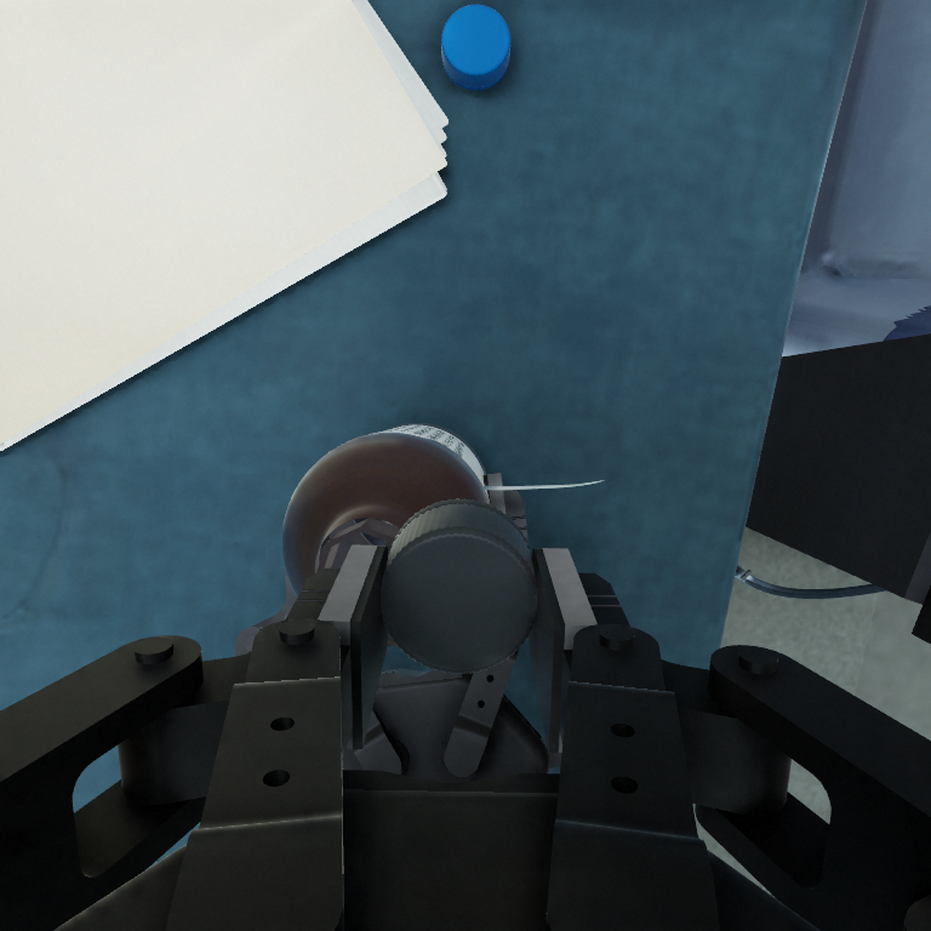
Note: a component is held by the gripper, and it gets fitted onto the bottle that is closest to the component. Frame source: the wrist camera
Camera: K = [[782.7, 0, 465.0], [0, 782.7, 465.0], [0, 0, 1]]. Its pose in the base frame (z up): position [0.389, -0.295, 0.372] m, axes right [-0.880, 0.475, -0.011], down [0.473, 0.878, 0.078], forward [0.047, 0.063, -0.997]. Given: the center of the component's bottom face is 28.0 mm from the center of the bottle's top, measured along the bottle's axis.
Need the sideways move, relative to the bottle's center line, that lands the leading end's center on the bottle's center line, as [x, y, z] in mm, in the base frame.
[24.8, -4.2, 0.0]

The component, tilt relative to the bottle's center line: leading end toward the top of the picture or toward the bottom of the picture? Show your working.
Leading end at (460, 567)
10 mm back along its center line: (459, 585)
If it were straight, that would be at (459, 577)
The difference has a component of 8.2 px toward the bottom of the picture
At about 5.06 px/mm, that's 8.2 / 5.06 = 1.6 mm
Its back end leans asin(1.6 / 10) = 9° that way, so its leading end points toward the top of the picture
So: Up

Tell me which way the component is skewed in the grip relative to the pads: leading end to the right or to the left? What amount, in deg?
Right, 1 degree

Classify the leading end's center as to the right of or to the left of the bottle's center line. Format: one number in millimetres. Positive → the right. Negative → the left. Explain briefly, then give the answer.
Leading end at (460, 567), bottle at (365, 575)
Gap along the axis ≈ 28.0 mm
Pushed straight on, it lands at (462, 543)
Its miss has a component of 97.7 px to the right
Scale that way ≈ 4.1 px/mm
Offset = 97.7 / 4.1 = 23.8 mm
So: 23.8

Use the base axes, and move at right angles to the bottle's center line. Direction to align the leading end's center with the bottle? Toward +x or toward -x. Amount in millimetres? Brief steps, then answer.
Move to the right ≈ -23.8 mm, along [-0.88, 0.48, 0.00]
Move toward the bottom of the picture ≈ 8.1 mm, along [0.48, 0.88, 0.00]
x: -23.8 × -0.88 + 8.1 × 0.48 = 24.8 mm
So: +x, 24.8 mm

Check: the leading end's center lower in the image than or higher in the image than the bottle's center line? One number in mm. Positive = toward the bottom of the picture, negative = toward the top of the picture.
-8.1

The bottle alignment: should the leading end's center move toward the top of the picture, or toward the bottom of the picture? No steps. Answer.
Down

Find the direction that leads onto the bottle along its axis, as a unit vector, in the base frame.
[0.00, 0.00, -1.00]

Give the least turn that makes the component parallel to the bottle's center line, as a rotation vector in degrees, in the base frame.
[8, -5, 0]

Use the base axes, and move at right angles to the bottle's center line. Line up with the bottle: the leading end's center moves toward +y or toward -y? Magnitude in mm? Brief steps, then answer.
Move to the right ≈ -23.8 mm, along [-0.88, 0.48, 0.00]
Move toward the bottom of the picture ≈ 8.1 mm, along [0.48, 0.88, 0.00]
y: -23.8 × 0.48 + 8.1 × 0.88 = -4.3 mm
So: -y, 4.3 mm

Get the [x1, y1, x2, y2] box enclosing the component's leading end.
[388, 497, 532, 633]

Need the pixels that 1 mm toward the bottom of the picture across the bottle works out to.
4.0

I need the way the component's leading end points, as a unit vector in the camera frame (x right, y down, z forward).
[0.01, -0.24, 0.97]

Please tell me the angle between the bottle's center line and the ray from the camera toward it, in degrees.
15 degrees

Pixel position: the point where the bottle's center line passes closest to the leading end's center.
(346, 605)
